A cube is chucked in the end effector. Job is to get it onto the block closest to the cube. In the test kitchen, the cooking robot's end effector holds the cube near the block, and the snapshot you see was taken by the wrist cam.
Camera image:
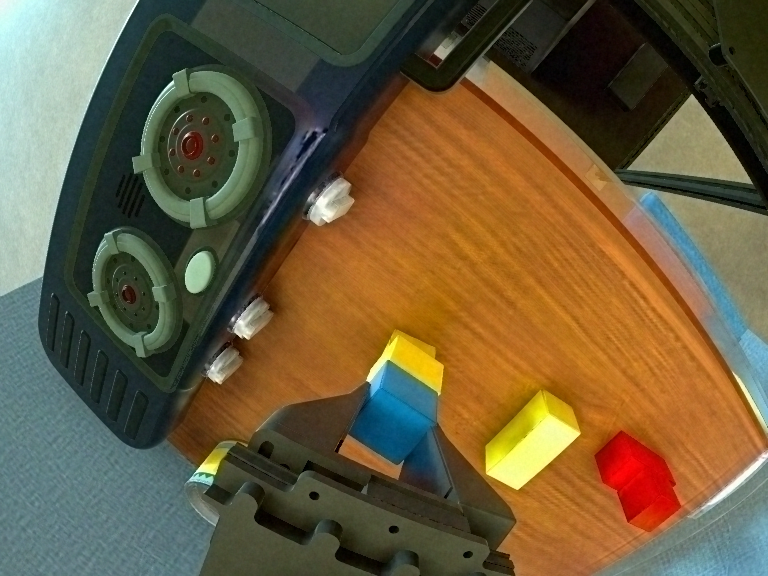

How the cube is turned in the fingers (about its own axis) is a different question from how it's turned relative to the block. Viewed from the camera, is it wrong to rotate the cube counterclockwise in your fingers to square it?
No

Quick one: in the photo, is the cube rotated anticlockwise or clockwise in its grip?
It's rotated clockwise in its grip.

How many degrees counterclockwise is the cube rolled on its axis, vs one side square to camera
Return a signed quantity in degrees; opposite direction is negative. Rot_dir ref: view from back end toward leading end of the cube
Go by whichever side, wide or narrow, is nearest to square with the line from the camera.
-24

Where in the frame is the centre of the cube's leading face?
(396, 396)

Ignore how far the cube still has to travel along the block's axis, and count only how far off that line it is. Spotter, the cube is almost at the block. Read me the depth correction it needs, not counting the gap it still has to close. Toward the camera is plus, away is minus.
-1.7 mm

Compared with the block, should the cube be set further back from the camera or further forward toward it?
Further back

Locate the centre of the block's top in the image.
(398, 396)

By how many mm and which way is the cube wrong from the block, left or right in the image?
0.9 mm left

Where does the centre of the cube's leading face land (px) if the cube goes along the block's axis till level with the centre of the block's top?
(397, 392)

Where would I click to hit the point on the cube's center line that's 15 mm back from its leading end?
(392, 411)

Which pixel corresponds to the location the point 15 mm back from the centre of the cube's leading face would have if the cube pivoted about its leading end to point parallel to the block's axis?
(390, 414)

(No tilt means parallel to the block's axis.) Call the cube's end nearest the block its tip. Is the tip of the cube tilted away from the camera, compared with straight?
Yes

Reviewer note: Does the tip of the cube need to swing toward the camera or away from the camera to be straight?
The tip needs to swing 6° toward the camera.
